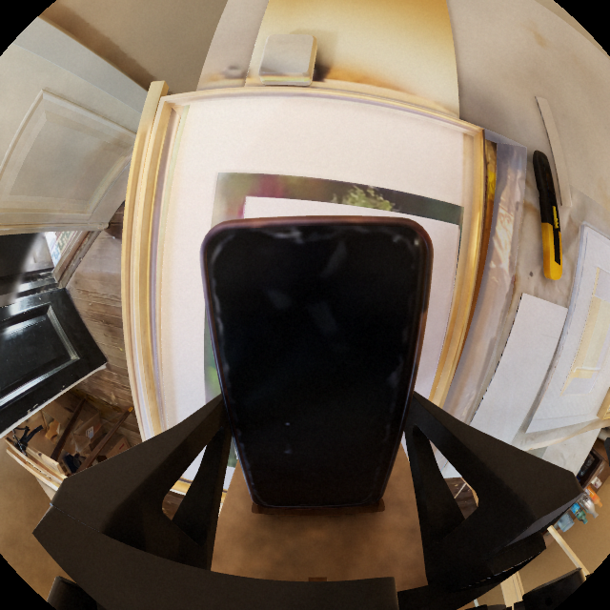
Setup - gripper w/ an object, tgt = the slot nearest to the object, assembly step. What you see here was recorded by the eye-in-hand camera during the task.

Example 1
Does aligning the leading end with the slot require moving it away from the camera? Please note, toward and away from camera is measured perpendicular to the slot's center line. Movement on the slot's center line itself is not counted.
no
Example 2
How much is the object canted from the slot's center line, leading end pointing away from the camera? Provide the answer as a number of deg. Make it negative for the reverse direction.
7
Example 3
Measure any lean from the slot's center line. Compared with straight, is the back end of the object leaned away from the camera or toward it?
Toward the camera
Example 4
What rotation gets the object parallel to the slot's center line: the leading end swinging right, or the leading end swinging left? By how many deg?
1 deg right
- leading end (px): (317, 504)
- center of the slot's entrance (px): (318, 507)
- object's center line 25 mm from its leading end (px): (317, 483)
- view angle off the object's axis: 29 deg
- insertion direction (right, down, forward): [0.04, 0.97, 0.22]
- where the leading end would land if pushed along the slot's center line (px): (317, 505)
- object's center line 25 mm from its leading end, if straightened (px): (317, 479)
